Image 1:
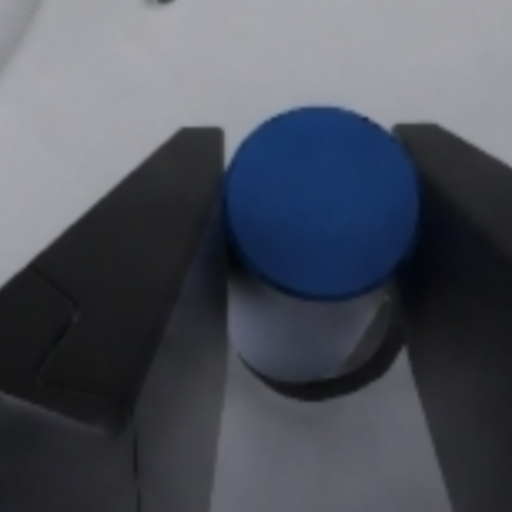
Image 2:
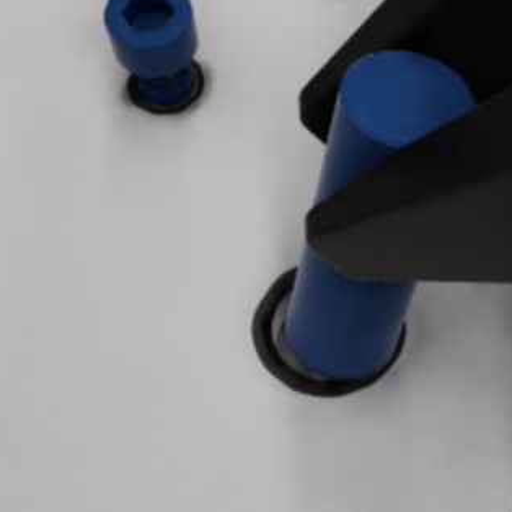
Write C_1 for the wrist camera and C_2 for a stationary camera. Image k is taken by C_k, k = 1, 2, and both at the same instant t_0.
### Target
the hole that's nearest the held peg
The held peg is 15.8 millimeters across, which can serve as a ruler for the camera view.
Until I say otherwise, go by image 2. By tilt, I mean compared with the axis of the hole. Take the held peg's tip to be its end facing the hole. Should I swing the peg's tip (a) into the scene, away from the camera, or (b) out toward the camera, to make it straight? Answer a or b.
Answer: a

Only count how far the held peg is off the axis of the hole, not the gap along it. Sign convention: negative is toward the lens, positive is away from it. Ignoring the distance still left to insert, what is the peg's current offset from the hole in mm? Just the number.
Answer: -3

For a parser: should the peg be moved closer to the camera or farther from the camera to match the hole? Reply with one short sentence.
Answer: It should be moved farther from the camera.

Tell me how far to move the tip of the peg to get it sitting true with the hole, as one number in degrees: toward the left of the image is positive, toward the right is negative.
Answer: -11°

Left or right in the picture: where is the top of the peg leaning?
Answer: Right

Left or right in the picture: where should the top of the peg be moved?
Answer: Left

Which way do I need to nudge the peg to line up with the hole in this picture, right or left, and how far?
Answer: Left, 1 mm

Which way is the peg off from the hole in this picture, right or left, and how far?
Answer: Right, 1 mm

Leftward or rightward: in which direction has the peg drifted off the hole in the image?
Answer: Rightward
